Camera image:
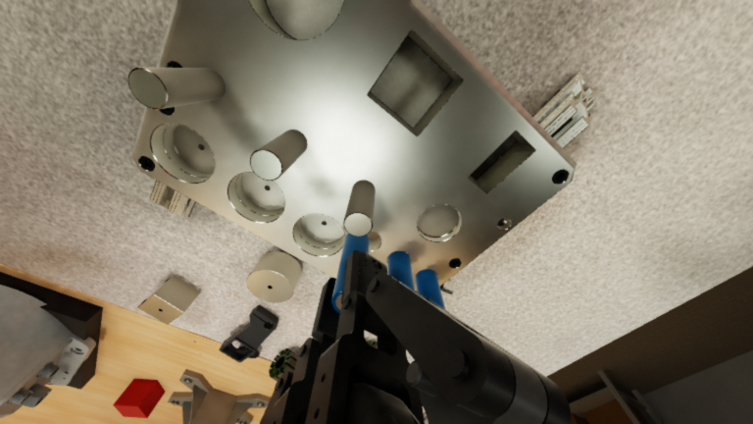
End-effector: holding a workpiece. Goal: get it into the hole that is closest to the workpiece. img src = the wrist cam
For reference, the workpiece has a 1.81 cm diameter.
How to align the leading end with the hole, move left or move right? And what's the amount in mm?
Right, 9 mm
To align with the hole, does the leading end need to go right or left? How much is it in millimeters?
Right, 9 mm
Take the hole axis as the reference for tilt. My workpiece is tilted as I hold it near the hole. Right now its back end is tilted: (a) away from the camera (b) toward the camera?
b
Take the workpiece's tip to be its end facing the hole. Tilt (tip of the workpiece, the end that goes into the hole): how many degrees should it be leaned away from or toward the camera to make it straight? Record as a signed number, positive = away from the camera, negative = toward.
-6°
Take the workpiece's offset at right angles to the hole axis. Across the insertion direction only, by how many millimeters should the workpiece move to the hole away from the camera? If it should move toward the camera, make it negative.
+2 mm
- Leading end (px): (357, 240)
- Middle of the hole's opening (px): (369, 241)
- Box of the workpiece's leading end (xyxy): [345, 229, 369, 250]
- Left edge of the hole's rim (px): (356, 240)
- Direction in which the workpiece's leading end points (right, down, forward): [0.00, -0.40, 0.92]
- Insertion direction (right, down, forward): [0.03, -0.49, 0.87]
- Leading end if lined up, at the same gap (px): (368, 244)
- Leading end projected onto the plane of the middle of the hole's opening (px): (357, 238)
